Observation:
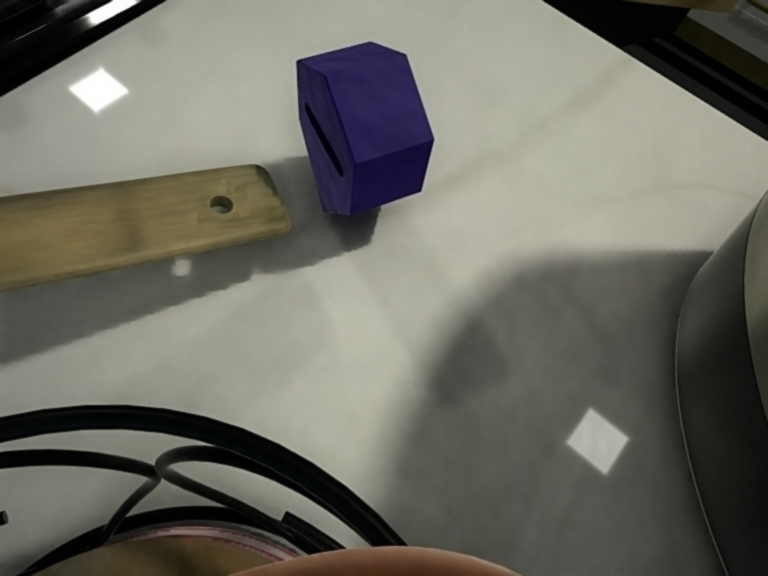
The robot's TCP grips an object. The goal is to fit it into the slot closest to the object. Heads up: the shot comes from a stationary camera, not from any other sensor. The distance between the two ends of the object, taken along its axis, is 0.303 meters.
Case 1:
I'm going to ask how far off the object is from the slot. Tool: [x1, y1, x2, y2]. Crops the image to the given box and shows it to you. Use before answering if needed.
[70, 0, 540, 470]
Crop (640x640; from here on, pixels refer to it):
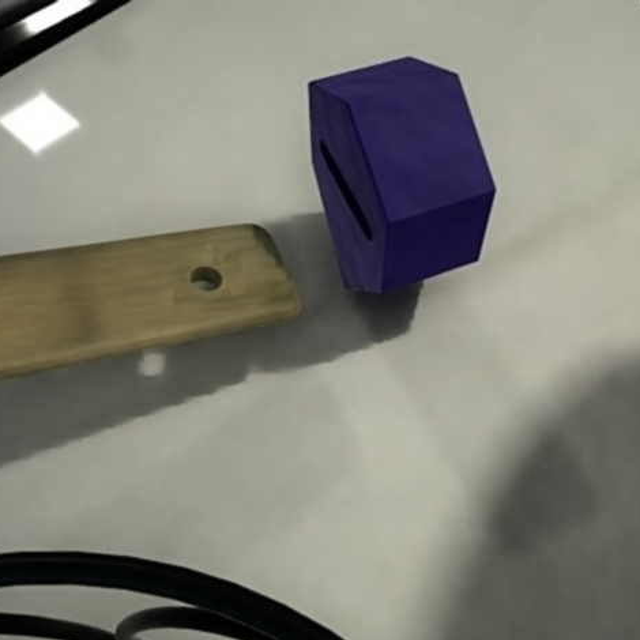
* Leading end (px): (281, 268)
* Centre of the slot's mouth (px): (345, 189)
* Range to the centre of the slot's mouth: 17.0 cm
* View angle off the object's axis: 67.9°
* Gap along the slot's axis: 16.4 mm
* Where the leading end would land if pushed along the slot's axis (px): (351, 246)
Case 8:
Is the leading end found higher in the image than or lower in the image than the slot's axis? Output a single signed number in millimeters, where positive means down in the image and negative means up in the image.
11.7
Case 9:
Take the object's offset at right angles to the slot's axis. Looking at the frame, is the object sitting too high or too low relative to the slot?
Too low
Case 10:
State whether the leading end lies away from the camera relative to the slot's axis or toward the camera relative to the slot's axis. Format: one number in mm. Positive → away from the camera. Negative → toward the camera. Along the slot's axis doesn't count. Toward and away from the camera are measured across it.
9.0
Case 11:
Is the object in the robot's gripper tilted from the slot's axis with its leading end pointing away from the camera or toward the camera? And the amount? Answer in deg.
Away, 12.7°
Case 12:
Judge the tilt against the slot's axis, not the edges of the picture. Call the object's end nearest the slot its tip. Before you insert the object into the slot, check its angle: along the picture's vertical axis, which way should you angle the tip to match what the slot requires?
Up
